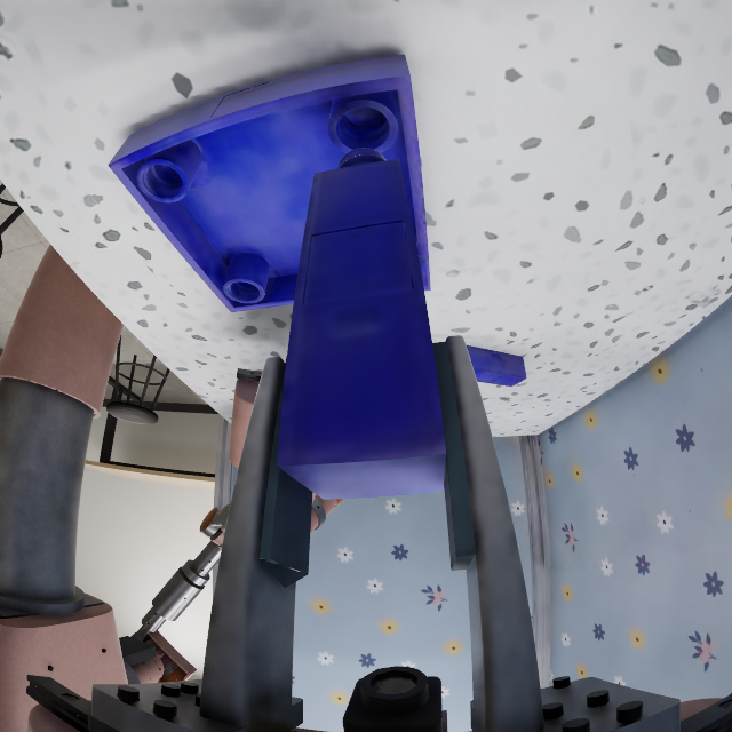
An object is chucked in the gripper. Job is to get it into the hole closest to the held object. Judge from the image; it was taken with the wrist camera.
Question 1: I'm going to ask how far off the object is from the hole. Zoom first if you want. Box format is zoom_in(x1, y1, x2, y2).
zoom_in(270, 80, 550, 360)
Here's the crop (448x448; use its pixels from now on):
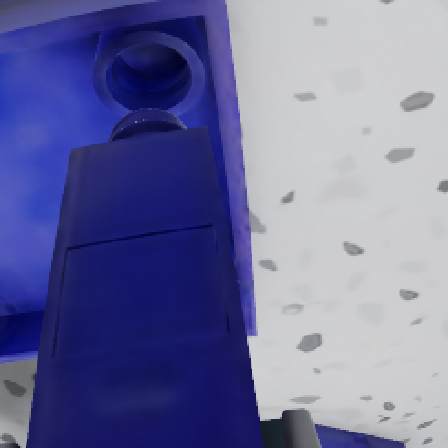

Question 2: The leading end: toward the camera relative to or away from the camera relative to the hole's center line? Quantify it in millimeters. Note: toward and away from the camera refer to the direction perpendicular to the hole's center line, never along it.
3.6 mm away

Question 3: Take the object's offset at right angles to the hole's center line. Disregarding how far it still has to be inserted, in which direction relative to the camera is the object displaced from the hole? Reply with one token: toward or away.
away

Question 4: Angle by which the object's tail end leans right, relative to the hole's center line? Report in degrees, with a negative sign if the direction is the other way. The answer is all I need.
1

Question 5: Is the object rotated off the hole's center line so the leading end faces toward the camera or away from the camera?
Away

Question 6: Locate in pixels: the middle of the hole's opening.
x=148, y=79

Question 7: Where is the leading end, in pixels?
x=149, y=140

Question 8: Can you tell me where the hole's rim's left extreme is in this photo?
x=105, y=78

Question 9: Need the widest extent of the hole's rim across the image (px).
87

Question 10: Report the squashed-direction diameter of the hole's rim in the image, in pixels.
70

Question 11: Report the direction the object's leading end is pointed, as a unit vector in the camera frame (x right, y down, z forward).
[-0.02, -0.85, 0.53]

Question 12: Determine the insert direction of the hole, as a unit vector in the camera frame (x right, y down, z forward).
[0.01, -0.91, 0.41]

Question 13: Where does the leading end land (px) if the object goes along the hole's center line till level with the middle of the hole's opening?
x=150, y=89

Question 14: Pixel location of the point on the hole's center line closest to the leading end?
x=147, y=130

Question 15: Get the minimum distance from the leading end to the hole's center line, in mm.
3.6
